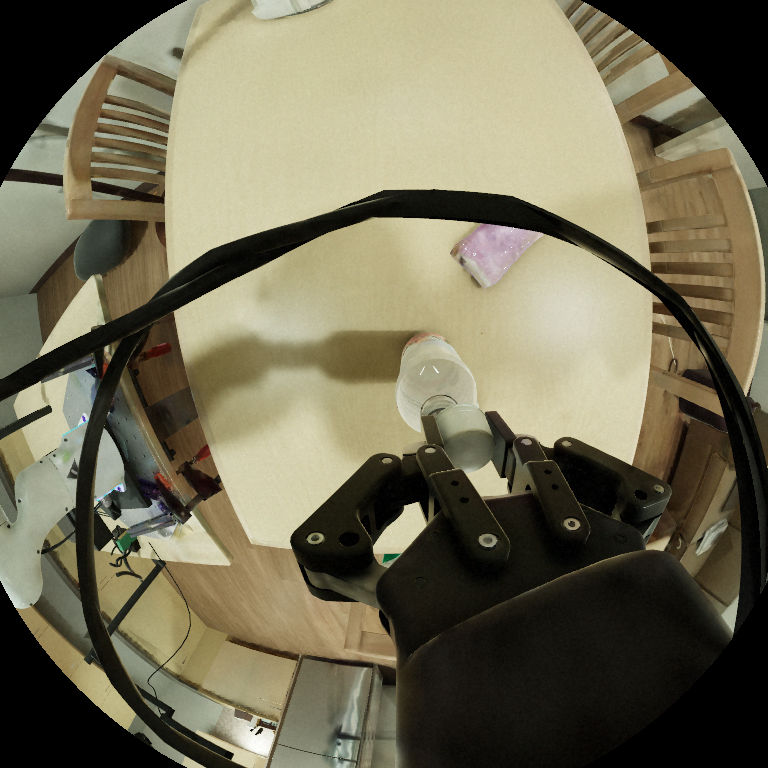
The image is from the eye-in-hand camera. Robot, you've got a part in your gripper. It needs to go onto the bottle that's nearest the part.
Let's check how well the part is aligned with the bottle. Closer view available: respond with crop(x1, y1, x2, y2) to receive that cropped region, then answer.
crop(390, 350, 510, 470)
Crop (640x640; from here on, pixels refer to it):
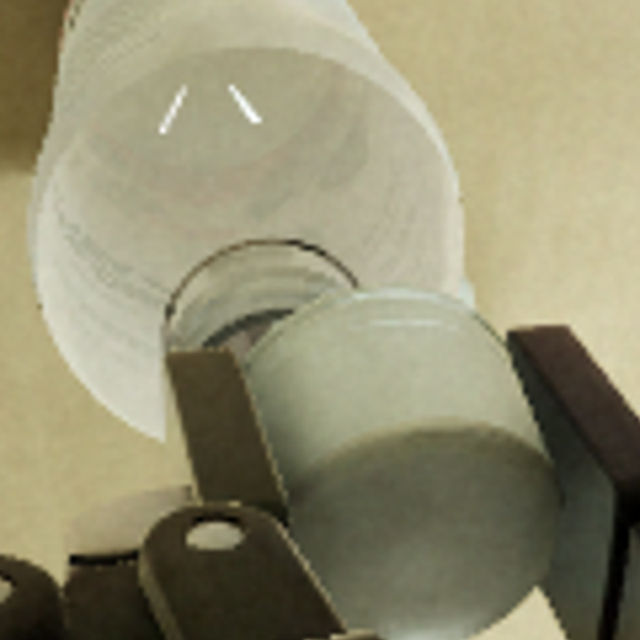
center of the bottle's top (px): [282, 409]
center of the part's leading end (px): [369, 408]
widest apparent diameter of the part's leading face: 298 px
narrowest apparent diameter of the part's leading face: 230 px
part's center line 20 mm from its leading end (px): [408, 530]
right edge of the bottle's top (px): [389, 380]
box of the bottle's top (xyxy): [172, 307, 391, 506]
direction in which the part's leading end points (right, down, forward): [0.01, -0.48, 0.88]
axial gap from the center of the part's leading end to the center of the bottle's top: 9.8 mm
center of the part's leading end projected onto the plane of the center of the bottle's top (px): [357, 371]
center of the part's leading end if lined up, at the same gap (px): [290, 448]
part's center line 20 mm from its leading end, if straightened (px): [397, 496]
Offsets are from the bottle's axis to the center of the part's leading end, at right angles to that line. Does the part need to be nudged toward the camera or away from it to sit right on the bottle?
Away from it
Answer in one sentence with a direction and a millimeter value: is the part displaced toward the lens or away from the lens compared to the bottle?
It is displaced 2.2 mm toward the lens.
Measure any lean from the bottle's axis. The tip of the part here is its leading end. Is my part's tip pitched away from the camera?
No.
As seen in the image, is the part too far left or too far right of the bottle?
Too far right
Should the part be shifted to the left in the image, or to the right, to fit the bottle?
It should be shifted to the left.
